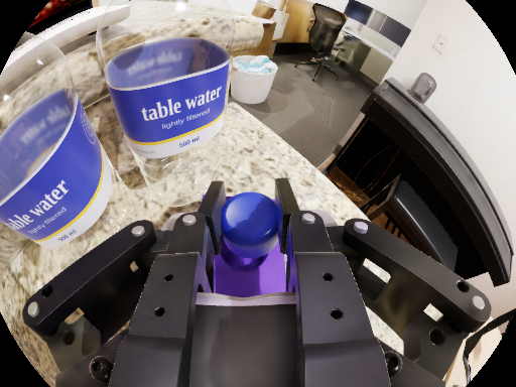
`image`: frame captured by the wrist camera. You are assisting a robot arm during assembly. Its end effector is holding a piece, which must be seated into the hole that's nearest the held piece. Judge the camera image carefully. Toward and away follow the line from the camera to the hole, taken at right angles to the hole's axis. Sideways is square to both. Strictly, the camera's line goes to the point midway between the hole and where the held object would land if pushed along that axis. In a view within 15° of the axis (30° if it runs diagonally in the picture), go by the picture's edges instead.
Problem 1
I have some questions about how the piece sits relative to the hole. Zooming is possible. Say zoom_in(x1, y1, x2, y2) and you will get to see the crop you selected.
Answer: zoom_in(190, 180, 300, 290)
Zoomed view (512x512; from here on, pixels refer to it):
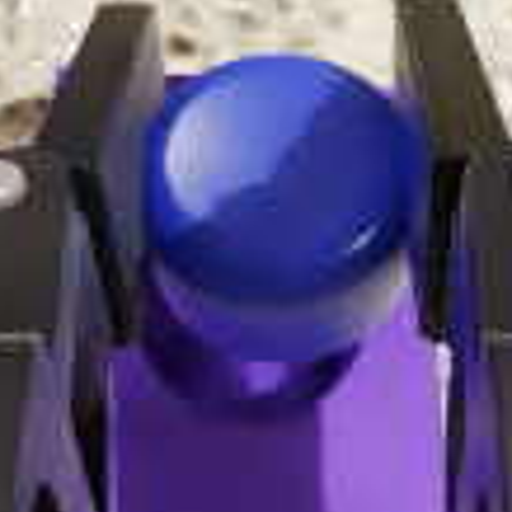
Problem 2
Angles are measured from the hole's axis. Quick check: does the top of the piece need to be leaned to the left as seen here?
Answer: No.
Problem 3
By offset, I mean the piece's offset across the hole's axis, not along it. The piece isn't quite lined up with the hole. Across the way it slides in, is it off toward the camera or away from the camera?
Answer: away
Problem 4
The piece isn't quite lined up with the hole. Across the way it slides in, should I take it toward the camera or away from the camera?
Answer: toward
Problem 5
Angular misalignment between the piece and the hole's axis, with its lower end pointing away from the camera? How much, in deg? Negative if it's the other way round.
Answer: -2.4
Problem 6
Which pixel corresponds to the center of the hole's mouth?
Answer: (251, 306)
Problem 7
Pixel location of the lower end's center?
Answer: (283, 241)
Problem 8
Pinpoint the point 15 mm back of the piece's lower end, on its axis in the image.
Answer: (276, 178)
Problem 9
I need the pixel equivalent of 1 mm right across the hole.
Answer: 7.2
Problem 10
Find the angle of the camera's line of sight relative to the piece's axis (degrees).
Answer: 27.0
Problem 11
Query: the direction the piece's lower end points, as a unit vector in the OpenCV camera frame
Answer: [0.02, 0.62, 0.79]
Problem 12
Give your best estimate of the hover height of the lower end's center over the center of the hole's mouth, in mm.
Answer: 20.9
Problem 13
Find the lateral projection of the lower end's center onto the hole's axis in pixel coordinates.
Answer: (273, 263)
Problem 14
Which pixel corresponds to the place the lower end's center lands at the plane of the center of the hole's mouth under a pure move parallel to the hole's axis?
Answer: (260, 288)
